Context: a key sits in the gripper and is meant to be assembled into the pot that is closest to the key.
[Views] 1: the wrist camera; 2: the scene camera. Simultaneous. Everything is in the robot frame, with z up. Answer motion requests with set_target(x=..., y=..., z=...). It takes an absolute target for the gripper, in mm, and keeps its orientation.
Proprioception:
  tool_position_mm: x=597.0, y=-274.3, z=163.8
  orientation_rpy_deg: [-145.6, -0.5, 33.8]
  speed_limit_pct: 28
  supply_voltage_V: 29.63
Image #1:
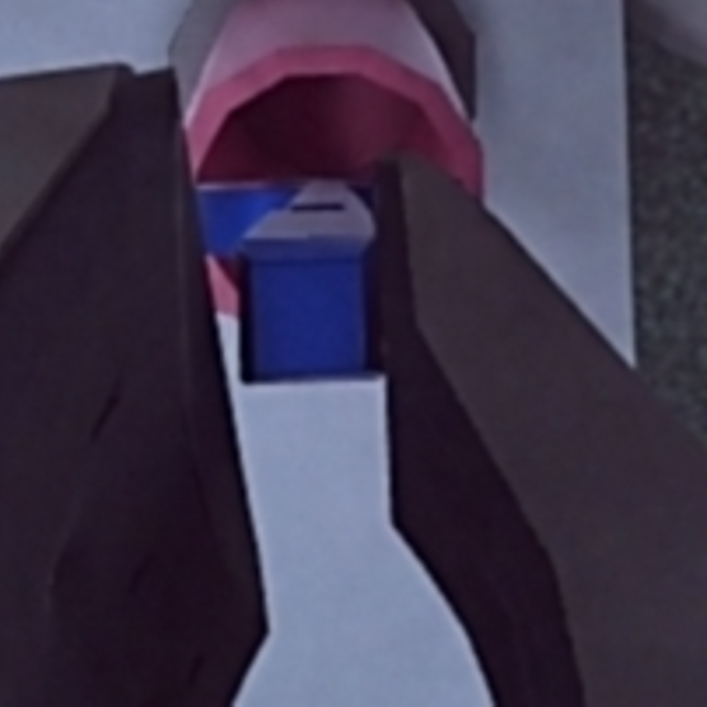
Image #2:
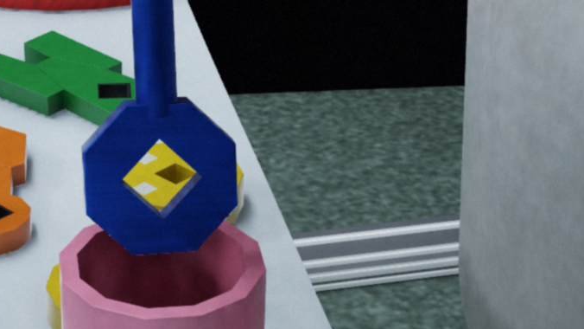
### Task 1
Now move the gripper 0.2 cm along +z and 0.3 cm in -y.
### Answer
set_target(x=597.0, y=-277.3, z=165.8)
